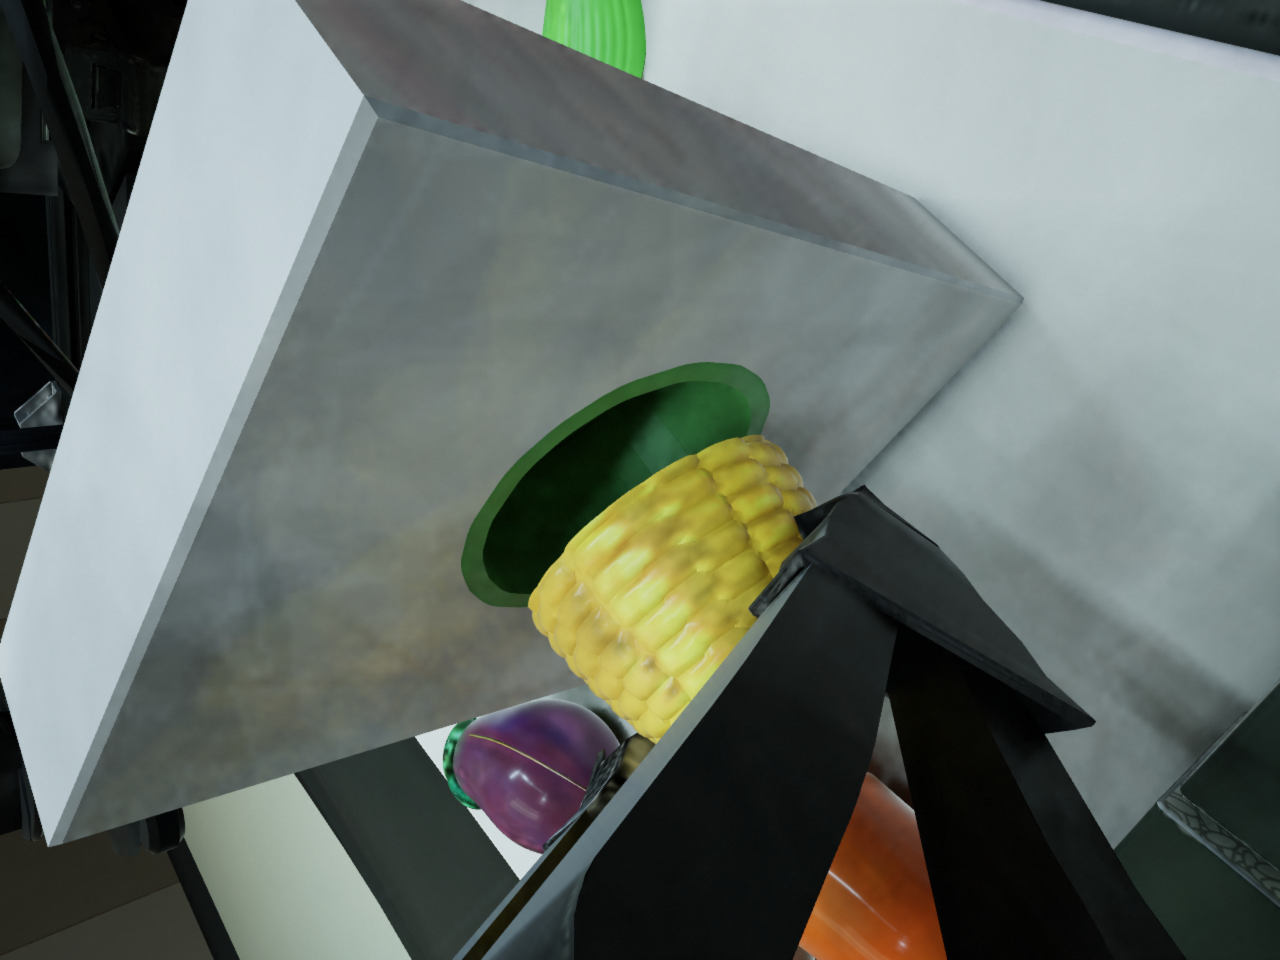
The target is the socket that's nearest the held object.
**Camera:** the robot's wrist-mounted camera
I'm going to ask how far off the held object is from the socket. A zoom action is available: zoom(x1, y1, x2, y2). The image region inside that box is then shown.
zoom(420, 160, 990, 730)
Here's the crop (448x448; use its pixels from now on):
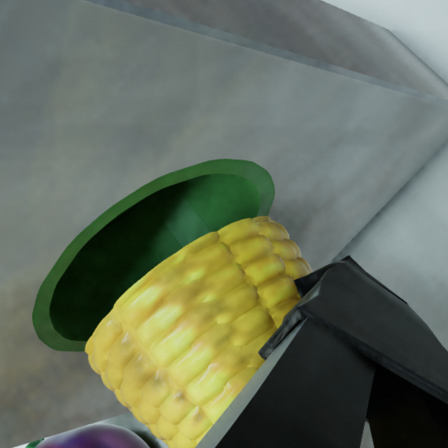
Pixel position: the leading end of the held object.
(183, 293)
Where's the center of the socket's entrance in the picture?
(157, 264)
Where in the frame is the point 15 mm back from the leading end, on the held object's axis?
(234, 365)
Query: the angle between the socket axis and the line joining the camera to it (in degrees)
65°
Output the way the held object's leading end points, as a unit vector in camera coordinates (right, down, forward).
[-0.56, -0.76, 0.33]
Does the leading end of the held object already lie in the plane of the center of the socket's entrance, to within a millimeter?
No
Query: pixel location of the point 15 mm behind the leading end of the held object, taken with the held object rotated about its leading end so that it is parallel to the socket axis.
(233, 364)
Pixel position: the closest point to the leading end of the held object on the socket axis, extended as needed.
(174, 288)
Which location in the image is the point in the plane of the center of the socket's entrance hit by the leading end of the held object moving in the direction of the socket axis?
(166, 270)
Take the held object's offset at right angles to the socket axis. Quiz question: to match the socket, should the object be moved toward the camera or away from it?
Toward it
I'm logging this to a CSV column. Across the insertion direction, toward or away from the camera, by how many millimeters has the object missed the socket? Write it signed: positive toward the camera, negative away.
-4.2
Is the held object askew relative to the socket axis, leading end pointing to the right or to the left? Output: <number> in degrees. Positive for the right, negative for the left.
-1
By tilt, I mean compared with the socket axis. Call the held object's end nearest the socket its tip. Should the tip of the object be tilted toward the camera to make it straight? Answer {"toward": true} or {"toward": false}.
{"toward": false}
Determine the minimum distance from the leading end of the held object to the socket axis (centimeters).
0.42 cm
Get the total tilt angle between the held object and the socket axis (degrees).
6°
